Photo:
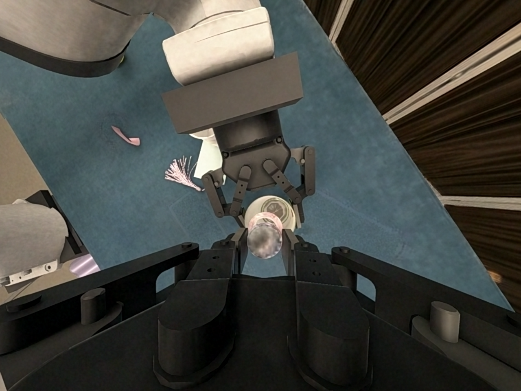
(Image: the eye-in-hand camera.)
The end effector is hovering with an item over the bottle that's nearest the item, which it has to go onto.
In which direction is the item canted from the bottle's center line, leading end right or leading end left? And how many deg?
2° left

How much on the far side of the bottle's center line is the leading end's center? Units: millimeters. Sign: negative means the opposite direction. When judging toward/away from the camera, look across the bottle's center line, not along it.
5.3

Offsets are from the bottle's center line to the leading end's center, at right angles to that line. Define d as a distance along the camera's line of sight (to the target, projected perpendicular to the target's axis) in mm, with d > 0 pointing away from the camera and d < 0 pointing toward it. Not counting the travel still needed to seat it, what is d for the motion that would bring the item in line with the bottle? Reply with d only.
-5.3

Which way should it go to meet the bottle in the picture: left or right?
Left

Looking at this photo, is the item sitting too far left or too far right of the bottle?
It's sitting too far right.

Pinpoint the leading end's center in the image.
[265, 238]

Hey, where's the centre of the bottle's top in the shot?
[264, 230]

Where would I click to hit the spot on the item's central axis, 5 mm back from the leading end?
[265, 240]

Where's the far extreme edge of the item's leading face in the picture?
[262, 255]

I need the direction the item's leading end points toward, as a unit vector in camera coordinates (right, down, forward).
[0.03, -0.03, 1.00]

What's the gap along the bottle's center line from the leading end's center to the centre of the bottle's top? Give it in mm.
Hard to tell when looking along the axis: probably 0 to 14 mm. A look from the side would settle it.

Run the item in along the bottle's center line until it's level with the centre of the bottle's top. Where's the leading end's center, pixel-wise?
[265, 237]
